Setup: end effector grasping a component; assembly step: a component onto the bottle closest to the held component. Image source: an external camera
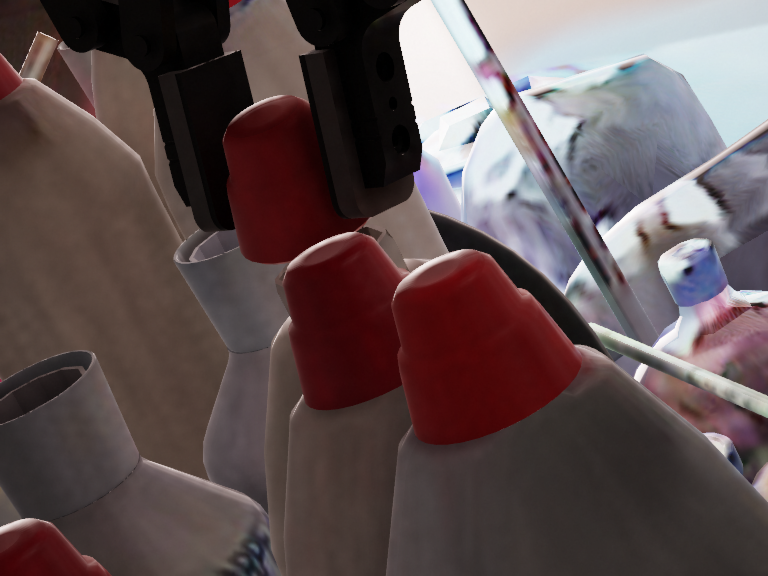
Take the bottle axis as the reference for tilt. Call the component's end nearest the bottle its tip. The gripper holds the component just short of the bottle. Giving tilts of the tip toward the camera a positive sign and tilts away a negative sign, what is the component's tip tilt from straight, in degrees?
-9°
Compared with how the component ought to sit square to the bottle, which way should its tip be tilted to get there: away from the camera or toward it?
Toward it
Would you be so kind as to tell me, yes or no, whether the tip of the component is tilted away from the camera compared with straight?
Yes
